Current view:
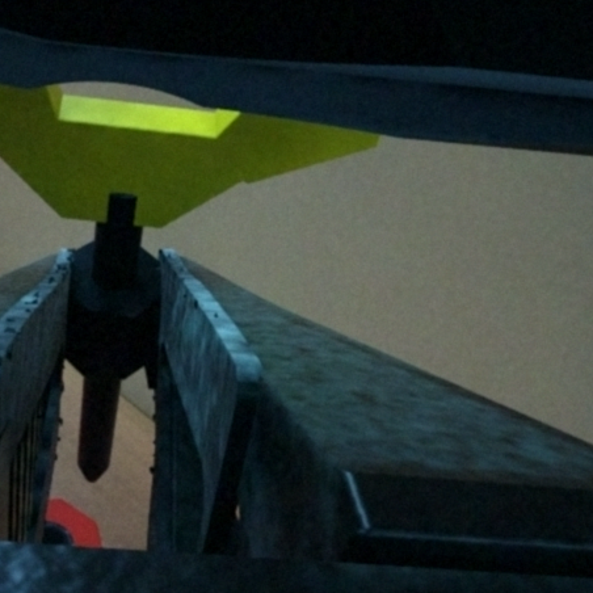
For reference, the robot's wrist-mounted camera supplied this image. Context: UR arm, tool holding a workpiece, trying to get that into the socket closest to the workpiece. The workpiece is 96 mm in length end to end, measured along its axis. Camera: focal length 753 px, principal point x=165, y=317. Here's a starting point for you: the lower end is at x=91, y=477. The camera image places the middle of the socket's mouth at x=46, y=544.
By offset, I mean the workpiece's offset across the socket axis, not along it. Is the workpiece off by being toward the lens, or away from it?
Away from the lens, 4 mm.

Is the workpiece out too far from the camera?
Yes

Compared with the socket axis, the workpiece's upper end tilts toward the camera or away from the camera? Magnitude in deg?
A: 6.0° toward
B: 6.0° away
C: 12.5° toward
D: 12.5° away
C

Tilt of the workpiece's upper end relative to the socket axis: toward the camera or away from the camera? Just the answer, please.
toward

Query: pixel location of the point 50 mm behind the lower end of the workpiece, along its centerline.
x=111, y=295

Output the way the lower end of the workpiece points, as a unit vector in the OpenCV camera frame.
[-0.13, 0.66, 0.74]

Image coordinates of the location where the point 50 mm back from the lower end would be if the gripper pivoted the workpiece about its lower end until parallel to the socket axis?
x=158, y=257

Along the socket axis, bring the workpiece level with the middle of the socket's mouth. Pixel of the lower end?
x=75, y=532

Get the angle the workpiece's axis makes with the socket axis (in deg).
13.7°
